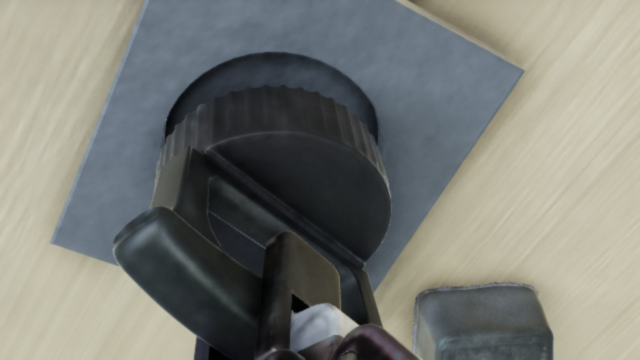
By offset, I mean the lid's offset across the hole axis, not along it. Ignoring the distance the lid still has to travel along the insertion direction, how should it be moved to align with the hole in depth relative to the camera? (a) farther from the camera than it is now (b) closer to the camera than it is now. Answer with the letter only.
b
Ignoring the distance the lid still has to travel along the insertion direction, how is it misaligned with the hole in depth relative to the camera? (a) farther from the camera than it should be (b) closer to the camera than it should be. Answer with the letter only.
a
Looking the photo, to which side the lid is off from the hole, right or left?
Left
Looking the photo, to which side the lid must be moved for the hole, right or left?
Right
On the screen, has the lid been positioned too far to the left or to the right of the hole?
It has been positioned too far to the left.
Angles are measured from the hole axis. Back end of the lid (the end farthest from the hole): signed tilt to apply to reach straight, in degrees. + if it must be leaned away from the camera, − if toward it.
-13°
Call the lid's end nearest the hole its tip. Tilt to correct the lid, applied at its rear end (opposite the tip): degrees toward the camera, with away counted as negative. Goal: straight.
13°
